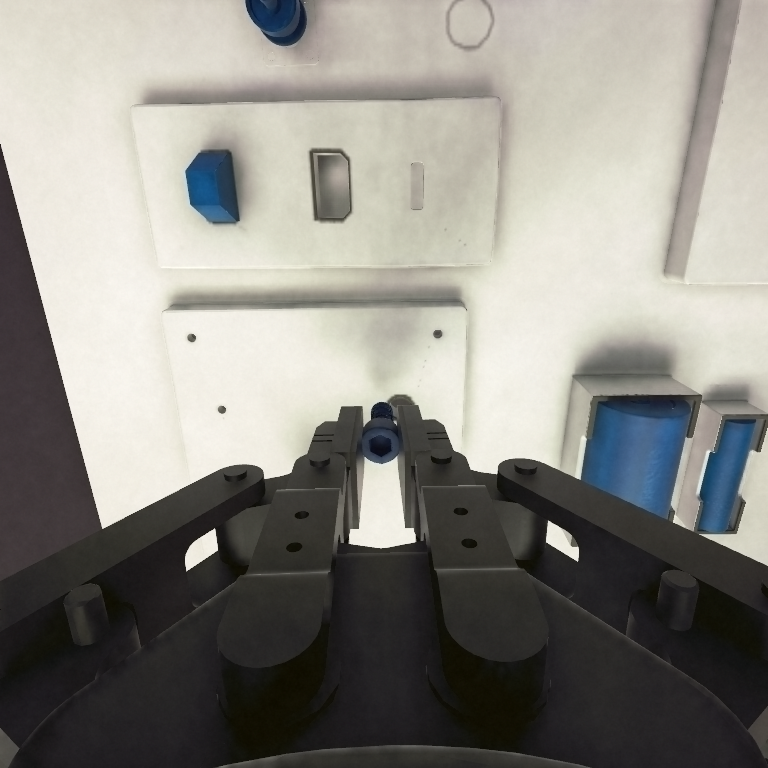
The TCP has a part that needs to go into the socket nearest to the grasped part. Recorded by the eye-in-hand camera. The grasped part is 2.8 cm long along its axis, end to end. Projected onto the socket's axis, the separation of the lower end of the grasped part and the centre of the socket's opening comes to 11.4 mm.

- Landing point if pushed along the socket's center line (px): (382, 399)
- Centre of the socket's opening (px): (401, 408)
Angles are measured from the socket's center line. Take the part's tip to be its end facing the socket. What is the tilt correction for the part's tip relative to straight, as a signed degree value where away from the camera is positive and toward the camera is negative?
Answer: -3°
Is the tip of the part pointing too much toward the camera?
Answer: No
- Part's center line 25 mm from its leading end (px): (380, 441)
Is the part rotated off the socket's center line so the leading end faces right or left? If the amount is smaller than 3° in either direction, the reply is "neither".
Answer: neither
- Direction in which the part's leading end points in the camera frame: [0.01, -0.32, 0.95]
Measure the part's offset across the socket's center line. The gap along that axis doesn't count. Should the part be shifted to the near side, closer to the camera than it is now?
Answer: No
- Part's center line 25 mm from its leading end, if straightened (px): (380, 444)
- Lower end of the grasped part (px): (381, 411)
